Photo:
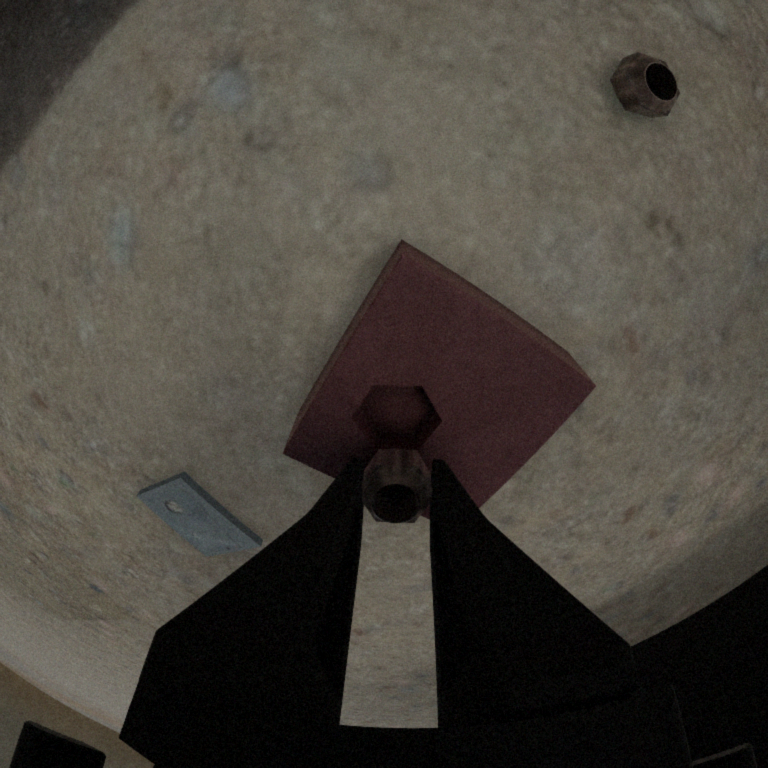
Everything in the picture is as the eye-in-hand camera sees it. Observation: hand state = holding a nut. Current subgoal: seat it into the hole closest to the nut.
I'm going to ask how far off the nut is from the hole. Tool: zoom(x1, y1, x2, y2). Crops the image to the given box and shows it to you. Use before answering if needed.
zoom(290, 330, 480, 520)
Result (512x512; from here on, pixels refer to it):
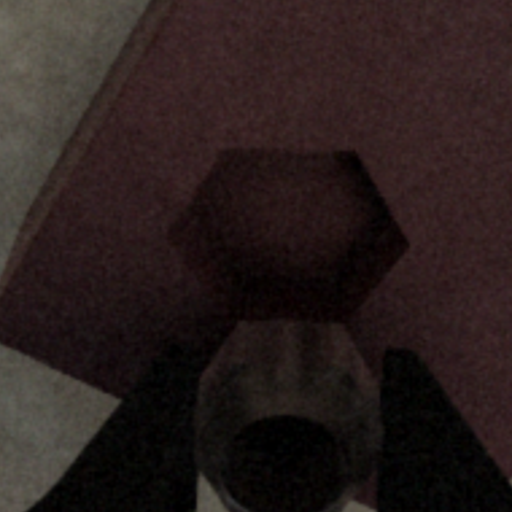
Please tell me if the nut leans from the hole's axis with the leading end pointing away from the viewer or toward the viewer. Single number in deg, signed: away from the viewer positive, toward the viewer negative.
12
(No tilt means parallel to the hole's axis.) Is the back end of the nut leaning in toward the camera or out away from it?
toward
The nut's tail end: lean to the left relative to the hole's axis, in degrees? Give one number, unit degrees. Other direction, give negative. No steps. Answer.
0
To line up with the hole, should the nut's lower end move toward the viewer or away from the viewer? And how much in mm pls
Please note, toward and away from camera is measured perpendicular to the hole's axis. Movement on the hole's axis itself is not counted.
toward, 15 mm
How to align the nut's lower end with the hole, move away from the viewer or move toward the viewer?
toward
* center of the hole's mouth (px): (288, 241)
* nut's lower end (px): (287, 392)
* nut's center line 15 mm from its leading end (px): (285, 467)
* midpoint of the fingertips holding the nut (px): (289, 388)
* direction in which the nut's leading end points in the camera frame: [0.04, -0.29, 0.96]
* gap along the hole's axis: 8 mm
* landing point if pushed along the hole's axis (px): (288, 344)
